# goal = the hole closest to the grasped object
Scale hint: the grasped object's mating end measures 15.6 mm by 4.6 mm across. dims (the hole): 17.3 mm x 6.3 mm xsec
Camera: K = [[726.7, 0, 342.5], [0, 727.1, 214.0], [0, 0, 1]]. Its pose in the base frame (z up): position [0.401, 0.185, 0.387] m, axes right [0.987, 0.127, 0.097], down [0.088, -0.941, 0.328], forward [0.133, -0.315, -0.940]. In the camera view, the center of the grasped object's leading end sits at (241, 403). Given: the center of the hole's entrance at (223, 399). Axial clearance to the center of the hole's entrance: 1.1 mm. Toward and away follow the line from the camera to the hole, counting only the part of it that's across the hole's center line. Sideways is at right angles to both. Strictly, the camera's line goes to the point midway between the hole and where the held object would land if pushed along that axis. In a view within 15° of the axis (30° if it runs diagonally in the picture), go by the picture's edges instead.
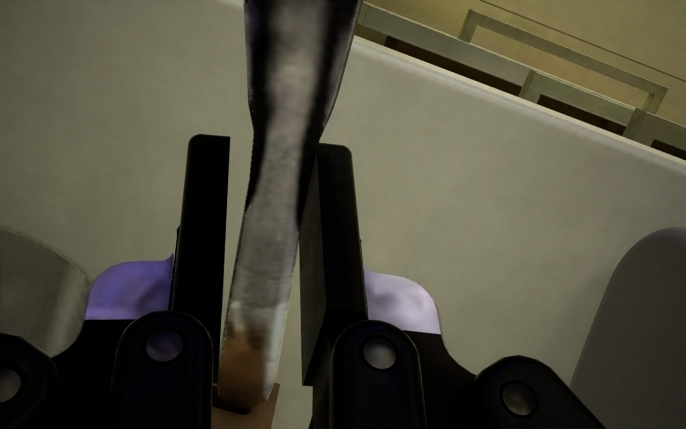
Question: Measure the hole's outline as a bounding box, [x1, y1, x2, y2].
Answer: [193, 383, 252, 414]

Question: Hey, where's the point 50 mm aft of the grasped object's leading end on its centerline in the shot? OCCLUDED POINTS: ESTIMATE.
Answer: (255, 315)

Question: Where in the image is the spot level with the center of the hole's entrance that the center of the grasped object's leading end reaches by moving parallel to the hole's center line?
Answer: (240, 405)

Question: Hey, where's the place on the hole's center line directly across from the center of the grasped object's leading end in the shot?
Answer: (223, 397)

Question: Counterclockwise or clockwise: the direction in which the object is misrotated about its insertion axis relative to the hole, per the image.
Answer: counterclockwise

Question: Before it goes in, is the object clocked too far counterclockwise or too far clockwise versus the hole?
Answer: counterclockwise

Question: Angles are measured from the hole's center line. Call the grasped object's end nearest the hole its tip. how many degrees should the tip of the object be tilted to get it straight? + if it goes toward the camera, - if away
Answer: +7°

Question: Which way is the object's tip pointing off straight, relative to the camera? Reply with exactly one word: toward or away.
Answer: away

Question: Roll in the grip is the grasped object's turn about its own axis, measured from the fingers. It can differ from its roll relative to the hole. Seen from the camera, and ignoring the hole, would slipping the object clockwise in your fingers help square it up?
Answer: No

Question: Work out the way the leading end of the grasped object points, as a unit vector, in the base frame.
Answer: [-0.02, -0.84, -0.54]

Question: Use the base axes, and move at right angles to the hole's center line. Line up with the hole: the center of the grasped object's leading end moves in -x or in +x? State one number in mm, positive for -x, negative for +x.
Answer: 5.1

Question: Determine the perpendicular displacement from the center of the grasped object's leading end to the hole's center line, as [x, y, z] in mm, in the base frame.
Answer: [-5.1, 1.5, -0.4]

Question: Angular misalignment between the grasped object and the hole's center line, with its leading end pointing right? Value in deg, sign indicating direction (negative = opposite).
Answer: 9

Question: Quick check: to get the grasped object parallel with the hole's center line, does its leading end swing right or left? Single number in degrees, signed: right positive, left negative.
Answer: -9

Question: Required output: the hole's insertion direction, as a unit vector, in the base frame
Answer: [-0.20, -0.85, -0.49]
